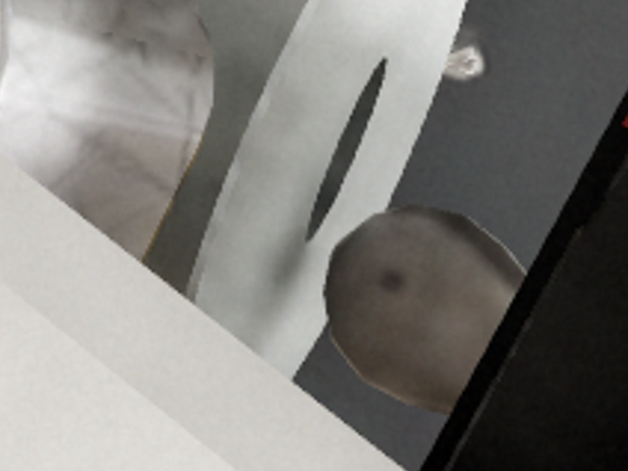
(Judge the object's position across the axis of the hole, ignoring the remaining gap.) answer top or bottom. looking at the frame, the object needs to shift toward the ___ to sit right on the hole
top
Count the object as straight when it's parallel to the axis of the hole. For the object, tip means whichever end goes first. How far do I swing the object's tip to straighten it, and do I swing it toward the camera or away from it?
12°, toward the camera
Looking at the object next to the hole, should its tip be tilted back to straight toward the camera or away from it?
Its tip should be tilted back toward the camera.
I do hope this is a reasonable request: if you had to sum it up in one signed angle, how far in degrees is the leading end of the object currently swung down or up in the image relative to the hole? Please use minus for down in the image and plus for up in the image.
+9°
